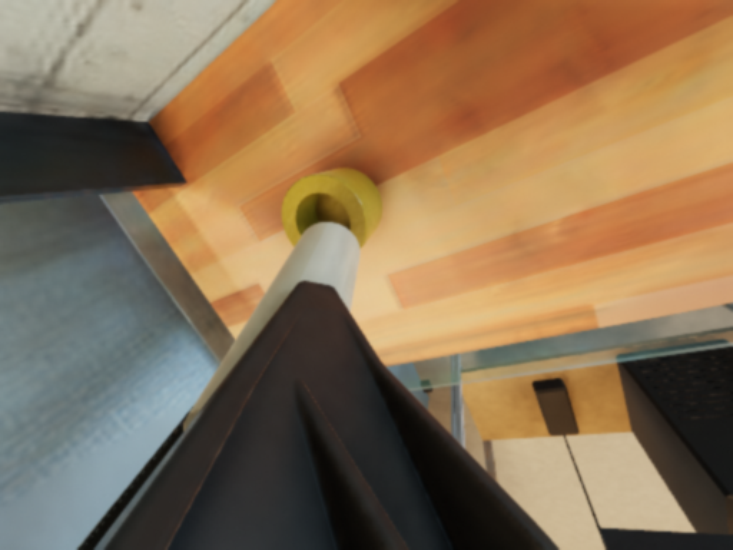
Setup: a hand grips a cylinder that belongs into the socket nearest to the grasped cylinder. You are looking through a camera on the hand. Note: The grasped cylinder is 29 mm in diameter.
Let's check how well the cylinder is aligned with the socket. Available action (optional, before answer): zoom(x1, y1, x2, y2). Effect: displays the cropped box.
zoom(260, 120, 450, 310)
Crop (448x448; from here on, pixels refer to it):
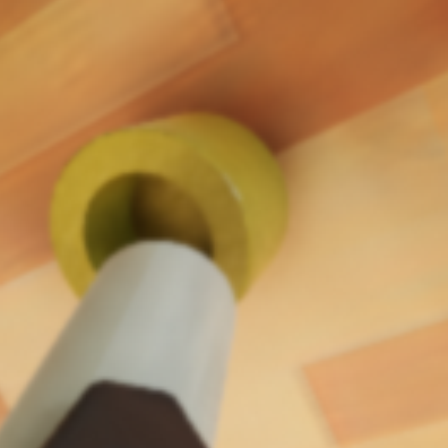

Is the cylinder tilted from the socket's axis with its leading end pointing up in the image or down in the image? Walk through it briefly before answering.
Leading end at [164, 309]
20 mm back along its center line: [144, 360]
If it were straight, that would be at [121, 348]
The difference has a component of 11.4 px down in the image
At about 5.25 px/mm, that's 11.4 / 5.25 = 2.2 mm
Its rear end leans asin(2.2 / 20) = 6° that way, so its leading end points up in the image
Final answer: Up

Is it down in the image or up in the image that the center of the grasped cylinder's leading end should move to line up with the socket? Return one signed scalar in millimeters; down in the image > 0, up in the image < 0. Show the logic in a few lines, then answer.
Leading end at [164, 309], socket at [146, 243]
Gap along the axis ≈ 23.4 mm
Pushed straight in, it lands at [201, 274]
Its miss has a component of 27.4 px down in the image
Scale that way ≈ 4.21 px/mm
Offset = 27.4 / 4.21 = 6.5 mm
Final answer: -6.5

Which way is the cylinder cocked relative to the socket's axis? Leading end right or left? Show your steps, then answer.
Leading end at [164, 309]
20 mm back along its center line: [144, 360]
If it were straight, that would be at [121, 348]
The difference has a component of 21.0 px right
At about 5.35 px/mm, that's 21.0 / 5.35 = 3.9 mm
Its rear end leans asin(3.9 / 20) = 11° that way, so its leading end points left
Final answer: Left
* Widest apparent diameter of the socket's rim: 143 px
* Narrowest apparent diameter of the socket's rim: 122 px
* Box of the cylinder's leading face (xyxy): [91, 240, 235, 370]
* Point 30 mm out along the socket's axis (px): [84, 282]
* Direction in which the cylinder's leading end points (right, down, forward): [0.06, -0.53, 0.85]
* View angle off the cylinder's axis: 29 deg
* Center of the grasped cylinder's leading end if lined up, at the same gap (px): [100, 272]
